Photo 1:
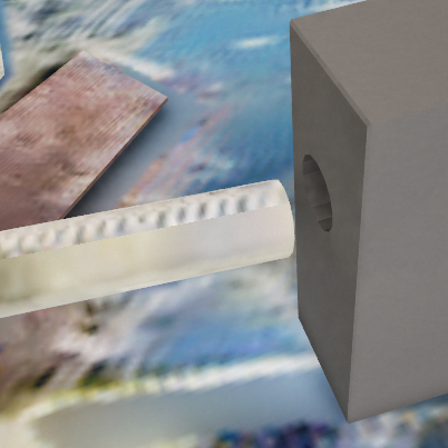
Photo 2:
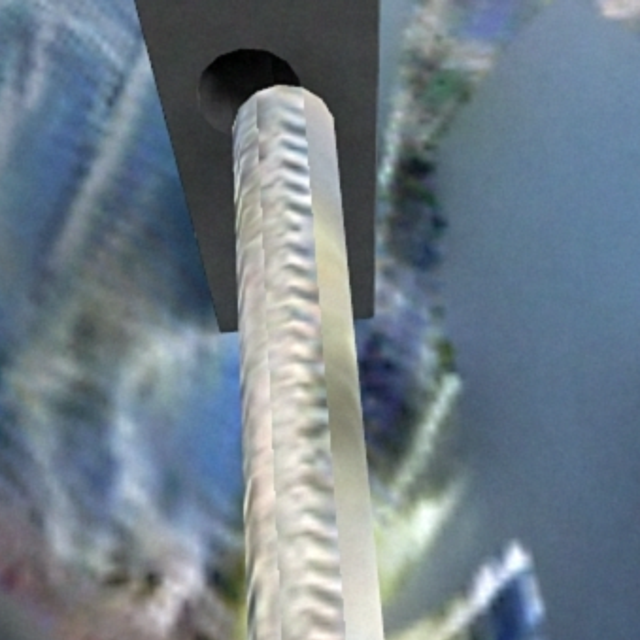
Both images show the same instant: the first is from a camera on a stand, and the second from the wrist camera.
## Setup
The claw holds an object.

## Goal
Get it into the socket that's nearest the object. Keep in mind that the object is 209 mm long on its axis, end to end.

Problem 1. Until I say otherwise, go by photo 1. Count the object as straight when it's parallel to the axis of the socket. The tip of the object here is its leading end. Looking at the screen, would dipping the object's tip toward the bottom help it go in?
No

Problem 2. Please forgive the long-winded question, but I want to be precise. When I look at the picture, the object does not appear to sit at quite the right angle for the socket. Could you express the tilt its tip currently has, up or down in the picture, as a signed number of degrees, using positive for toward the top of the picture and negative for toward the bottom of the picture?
-4°

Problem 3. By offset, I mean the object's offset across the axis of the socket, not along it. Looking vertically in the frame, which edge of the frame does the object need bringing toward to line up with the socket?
The top edge

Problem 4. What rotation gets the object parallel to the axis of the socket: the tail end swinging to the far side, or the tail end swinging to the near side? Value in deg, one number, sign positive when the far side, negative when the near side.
5

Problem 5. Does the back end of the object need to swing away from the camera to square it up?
Yes

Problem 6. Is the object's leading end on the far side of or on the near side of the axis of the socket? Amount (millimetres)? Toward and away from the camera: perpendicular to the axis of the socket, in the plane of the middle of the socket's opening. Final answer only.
near side, 5.2 mm

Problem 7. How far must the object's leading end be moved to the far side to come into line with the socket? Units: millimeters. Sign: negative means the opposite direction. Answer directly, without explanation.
5.2

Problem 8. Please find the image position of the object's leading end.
[282, 217]

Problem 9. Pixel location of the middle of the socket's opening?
[316, 193]

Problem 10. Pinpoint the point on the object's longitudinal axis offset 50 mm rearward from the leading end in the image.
[63, 261]

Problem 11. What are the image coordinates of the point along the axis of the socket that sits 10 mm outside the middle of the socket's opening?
[277, 204]

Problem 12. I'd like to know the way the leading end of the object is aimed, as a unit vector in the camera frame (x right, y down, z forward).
[0.97, -0.19, 0.18]

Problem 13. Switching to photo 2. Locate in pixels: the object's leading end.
[283, 132]

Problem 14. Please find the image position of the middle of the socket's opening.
[248, 95]

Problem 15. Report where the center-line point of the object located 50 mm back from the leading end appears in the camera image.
[297, 358]

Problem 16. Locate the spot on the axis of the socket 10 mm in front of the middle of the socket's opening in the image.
[250, 139]

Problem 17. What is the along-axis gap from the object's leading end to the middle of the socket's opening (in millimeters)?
10.8 mm

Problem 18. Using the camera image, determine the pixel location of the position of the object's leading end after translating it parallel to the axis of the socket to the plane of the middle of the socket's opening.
[280, 84]

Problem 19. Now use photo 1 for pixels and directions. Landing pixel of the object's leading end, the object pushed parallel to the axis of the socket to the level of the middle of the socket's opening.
[326, 205]
